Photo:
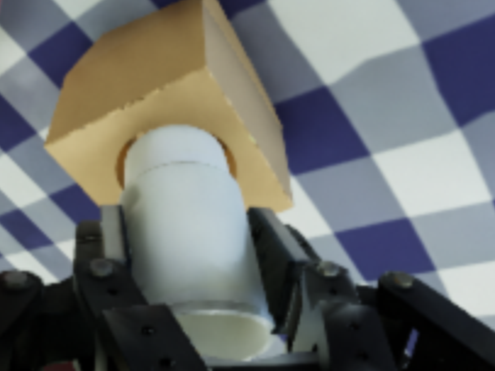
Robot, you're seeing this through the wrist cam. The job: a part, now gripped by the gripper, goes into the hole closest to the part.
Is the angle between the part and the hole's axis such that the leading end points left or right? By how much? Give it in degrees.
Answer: Left, 8°
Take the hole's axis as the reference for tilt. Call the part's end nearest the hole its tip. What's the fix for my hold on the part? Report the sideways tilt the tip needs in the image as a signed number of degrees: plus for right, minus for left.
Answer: 8°
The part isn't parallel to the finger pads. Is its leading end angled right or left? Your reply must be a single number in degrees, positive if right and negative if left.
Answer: -1
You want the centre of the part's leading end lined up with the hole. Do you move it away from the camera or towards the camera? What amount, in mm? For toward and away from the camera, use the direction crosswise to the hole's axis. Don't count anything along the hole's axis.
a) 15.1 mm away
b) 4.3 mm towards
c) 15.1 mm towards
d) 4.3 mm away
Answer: a
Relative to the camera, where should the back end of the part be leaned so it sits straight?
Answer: Toward the camera
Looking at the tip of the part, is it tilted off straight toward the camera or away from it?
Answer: Toward
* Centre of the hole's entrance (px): [176, 173]
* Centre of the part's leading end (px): [173, 153]
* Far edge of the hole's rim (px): [173, 215]
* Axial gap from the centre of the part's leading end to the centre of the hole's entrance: 6.5 mm
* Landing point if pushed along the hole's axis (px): [174, 140]
